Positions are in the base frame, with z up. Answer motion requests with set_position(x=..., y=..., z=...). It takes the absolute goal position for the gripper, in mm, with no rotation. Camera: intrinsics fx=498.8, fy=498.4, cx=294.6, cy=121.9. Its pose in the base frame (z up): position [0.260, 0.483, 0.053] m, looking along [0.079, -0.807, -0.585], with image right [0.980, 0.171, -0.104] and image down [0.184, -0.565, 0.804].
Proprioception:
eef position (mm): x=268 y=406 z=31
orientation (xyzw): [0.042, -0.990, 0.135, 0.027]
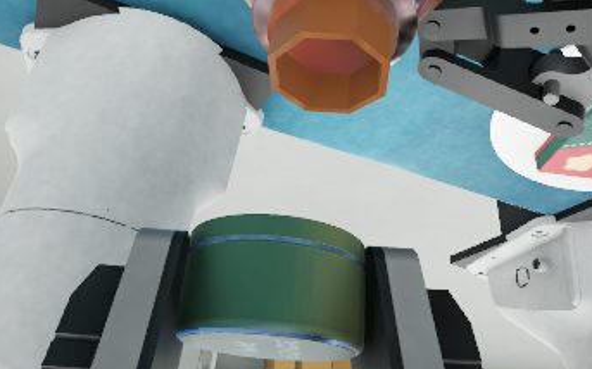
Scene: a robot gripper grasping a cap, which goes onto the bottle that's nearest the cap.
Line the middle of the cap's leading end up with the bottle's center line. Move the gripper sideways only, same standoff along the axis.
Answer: set_position(x=272, y=416, z=31)
